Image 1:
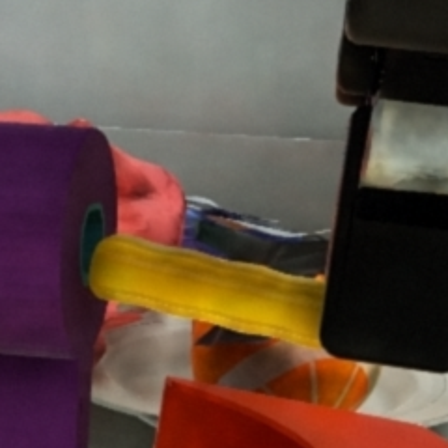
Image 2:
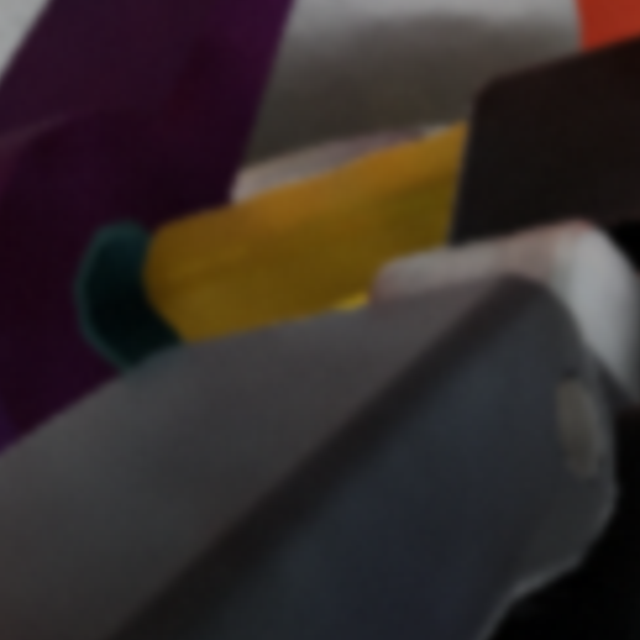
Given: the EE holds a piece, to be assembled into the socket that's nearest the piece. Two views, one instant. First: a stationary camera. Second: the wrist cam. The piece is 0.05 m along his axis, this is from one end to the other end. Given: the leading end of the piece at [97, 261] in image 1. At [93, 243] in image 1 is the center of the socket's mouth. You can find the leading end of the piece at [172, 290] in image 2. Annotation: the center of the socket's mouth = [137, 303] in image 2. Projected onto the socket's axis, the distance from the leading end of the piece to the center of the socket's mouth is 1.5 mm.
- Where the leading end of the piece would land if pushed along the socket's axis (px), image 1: [89, 261]
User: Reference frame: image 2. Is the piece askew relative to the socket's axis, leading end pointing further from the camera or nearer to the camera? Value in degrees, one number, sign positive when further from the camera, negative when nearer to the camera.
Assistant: -8
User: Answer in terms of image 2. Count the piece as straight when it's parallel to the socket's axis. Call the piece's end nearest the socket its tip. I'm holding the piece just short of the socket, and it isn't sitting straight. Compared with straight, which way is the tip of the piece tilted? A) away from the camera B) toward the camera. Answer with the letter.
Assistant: B
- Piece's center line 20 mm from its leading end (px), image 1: [212, 289]
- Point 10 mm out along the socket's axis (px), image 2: [214, 284]
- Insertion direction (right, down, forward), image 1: [-1.00, -0.07, 0.04]
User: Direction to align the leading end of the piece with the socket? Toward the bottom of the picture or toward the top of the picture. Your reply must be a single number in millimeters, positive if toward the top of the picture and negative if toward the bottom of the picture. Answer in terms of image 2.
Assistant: -0.4
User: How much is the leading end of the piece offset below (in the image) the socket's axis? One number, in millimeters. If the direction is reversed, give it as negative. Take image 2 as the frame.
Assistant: -0.4
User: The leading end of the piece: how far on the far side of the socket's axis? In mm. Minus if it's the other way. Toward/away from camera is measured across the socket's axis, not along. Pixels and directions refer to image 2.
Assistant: 3.5
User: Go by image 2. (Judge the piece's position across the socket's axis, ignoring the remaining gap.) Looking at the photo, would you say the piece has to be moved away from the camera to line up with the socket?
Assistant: No
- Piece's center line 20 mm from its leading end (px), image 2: [343, 234]
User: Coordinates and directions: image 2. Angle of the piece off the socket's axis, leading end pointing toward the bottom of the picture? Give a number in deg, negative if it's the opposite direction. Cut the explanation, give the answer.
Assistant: 4
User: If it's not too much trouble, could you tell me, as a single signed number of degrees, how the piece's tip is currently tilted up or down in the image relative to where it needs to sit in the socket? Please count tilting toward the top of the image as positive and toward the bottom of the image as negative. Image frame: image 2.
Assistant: -4°
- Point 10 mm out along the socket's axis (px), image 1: [151, 247]
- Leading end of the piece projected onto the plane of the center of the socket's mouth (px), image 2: [161, 293]
